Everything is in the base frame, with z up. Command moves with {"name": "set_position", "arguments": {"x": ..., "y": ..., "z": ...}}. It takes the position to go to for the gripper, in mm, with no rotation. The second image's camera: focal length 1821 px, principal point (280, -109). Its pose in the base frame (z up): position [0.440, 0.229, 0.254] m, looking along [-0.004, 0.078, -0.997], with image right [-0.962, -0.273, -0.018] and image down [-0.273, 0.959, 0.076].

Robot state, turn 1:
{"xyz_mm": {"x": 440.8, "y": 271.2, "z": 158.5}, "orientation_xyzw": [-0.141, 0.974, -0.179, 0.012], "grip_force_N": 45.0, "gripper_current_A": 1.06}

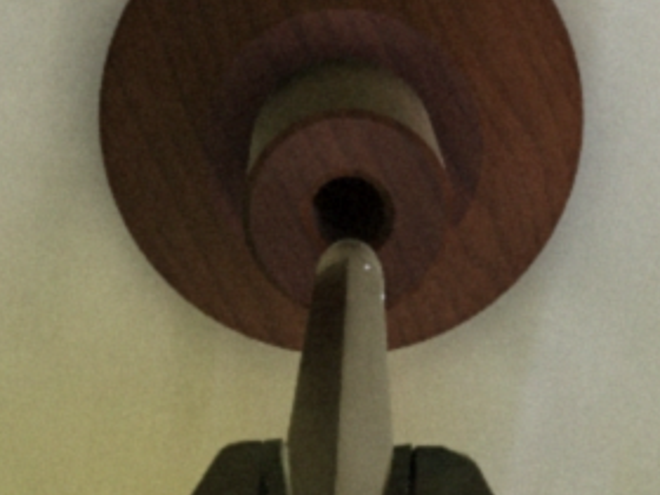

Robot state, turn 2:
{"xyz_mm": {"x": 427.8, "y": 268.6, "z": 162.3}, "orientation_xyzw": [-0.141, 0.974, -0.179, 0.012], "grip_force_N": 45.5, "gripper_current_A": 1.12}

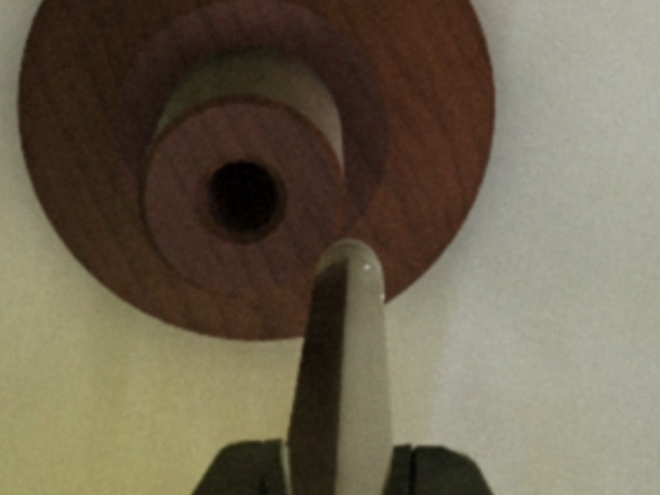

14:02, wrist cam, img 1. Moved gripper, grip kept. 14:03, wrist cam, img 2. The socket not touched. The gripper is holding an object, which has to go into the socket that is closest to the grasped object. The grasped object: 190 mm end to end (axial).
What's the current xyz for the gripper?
{"x": 427.8, "y": 268.6, "z": 162.3}
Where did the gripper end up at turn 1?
{"x": 440.8, "y": 271.2, "z": 158.5}
